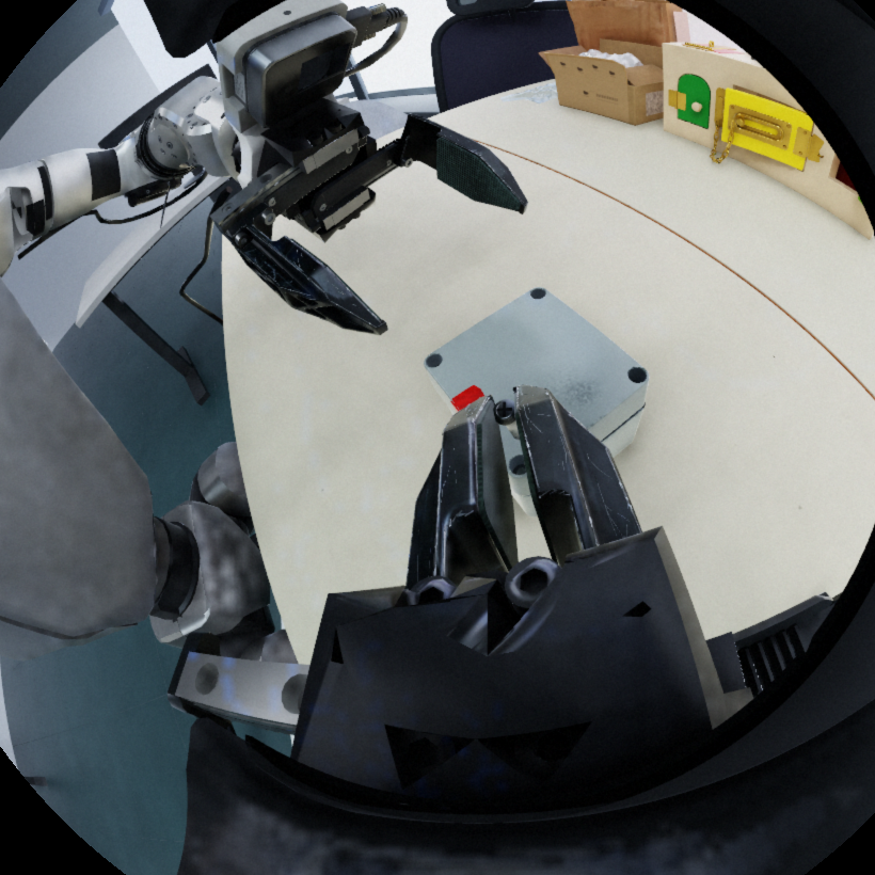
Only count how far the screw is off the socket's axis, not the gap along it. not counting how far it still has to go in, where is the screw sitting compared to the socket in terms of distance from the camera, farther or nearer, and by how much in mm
nearer, 1.1 mm
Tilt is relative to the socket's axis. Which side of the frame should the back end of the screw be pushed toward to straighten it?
Right
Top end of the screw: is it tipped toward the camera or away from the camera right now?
toward
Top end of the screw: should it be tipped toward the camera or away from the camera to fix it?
away
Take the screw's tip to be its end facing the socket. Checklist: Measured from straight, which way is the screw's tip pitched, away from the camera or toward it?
The tip is pitched 9.4° away from the camera.
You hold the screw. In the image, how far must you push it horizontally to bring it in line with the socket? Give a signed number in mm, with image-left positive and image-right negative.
+2.9 mm
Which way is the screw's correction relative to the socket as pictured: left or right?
Left
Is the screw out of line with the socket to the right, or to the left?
right
